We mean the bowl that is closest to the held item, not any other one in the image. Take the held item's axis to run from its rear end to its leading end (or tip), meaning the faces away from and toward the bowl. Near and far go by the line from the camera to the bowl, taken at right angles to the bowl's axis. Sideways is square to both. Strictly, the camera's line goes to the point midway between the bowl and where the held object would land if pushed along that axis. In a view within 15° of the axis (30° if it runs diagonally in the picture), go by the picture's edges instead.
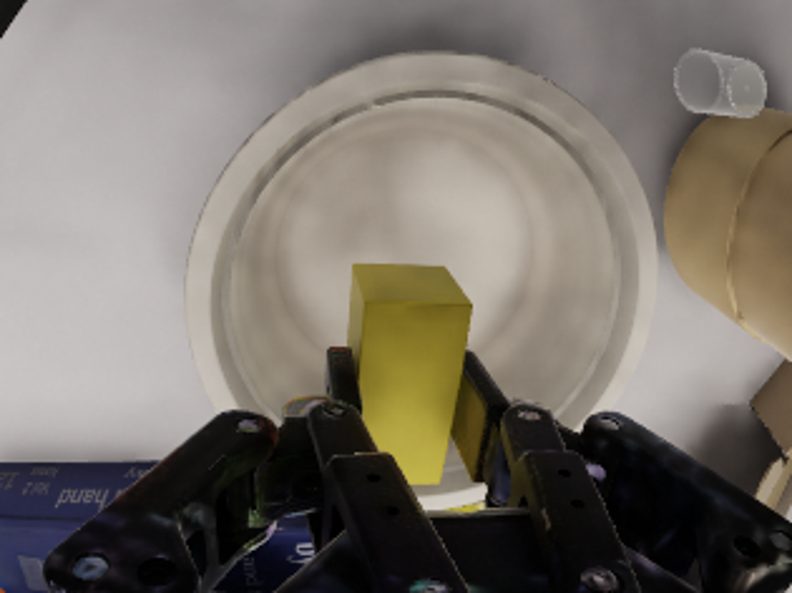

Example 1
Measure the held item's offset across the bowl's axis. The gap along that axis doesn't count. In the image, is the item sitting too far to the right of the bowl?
No

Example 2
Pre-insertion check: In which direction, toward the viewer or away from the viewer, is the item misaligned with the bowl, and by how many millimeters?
Away from the viewer, 4.5 mm

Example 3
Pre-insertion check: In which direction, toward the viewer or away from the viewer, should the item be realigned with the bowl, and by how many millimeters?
Toward the viewer, 4.5 mm

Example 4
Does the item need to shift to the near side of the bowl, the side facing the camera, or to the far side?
near
